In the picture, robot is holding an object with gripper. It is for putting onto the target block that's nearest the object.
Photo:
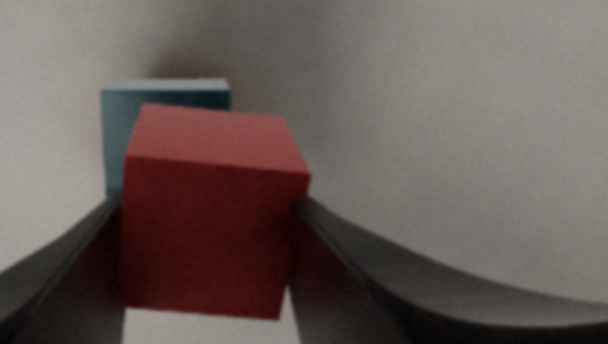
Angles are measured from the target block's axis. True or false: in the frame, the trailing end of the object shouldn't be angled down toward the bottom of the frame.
True
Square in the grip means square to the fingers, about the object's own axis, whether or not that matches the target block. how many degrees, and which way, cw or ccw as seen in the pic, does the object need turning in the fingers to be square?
10.3° ccw
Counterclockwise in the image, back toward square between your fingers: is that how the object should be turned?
Yes
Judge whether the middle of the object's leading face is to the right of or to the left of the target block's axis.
right
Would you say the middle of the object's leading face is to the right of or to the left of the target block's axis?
right
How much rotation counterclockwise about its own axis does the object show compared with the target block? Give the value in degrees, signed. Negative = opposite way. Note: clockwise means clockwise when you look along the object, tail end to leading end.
-6.4
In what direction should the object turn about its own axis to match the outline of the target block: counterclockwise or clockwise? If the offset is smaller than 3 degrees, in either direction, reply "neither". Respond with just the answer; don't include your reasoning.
counterclockwise
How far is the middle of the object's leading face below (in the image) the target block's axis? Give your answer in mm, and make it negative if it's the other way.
4
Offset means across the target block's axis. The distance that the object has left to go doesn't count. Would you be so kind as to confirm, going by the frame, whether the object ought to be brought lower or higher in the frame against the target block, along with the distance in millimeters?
Higher, 4 mm
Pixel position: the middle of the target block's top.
(166, 153)
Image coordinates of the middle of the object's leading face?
(204, 173)
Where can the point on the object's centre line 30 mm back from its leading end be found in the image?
(207, 223)
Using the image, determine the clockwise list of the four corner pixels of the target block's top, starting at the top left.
(99, 89), (231, 88), (229, 213), (106, 214)
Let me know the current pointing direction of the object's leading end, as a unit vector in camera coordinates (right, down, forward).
[0.00, -0.41, 0.91]
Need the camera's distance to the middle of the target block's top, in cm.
15.7 cm
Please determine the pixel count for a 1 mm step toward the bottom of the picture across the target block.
3.1
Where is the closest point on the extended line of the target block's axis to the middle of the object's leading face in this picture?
(164, 160)
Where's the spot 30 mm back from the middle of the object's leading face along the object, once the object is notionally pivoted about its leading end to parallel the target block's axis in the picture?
(206, 206)
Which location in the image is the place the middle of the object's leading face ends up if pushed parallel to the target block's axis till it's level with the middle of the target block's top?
(204, 165)
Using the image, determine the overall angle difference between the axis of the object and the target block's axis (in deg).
8.7 degrees
